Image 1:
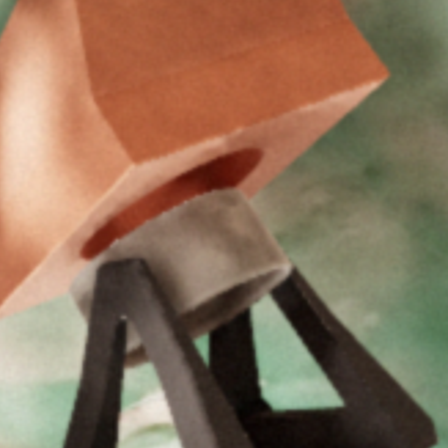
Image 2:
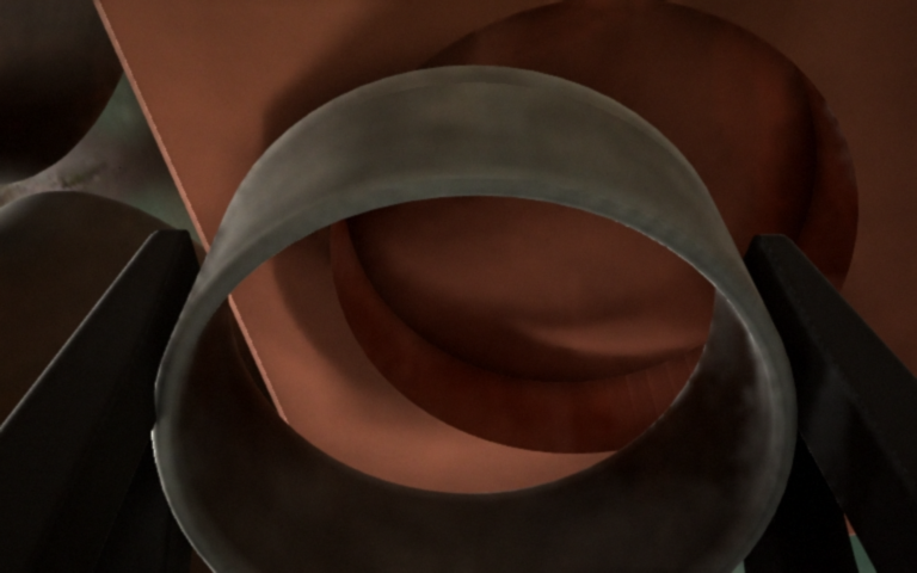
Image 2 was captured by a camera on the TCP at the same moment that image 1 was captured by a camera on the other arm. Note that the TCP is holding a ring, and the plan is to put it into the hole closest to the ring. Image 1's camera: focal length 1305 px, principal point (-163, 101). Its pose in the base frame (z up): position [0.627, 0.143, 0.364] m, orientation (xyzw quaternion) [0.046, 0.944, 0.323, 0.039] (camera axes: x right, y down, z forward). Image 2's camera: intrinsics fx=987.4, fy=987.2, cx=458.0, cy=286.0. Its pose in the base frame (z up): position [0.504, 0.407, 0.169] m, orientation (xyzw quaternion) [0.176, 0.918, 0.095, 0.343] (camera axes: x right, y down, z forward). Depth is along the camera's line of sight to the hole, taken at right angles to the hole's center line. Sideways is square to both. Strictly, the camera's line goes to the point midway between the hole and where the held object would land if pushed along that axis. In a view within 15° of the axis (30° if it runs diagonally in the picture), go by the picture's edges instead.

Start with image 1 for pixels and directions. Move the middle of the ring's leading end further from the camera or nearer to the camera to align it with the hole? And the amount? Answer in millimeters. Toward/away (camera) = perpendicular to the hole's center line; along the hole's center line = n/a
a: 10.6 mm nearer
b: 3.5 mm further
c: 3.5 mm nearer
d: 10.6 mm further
d
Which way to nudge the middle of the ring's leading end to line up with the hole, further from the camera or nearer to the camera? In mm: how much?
10.6 mm further
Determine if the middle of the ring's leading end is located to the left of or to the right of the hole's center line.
Left
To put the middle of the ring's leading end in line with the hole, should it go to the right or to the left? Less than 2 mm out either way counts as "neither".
Right
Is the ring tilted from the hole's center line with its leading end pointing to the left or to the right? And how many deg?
1° left
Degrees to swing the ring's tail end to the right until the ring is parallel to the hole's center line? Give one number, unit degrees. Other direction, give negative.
-1
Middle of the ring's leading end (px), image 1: (154, 242)
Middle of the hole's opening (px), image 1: (171, 206)
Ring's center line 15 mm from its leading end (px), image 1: (182, 286)
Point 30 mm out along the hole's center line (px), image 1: (226, 293)
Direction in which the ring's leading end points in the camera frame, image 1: [-0.44, -0.80, 0.40]
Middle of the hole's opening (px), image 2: (591, 258)
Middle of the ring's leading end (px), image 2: (471, 311)
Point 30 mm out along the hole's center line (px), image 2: (629, 424)
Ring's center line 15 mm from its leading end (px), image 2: (472, 393)
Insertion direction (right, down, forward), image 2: [0.00, -0.54, 0.84]
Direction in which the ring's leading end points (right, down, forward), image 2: [0.00, -0.52, 0.85]
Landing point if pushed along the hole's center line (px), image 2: (470, 269)
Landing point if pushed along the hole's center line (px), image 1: (138, 216)
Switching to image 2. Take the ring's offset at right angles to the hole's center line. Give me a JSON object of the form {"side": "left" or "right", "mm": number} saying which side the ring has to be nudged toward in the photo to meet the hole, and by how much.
{"side": "right", "mm": 14.5}
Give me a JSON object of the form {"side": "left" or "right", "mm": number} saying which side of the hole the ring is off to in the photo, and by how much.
{"side": "left", "mm": 14.5}
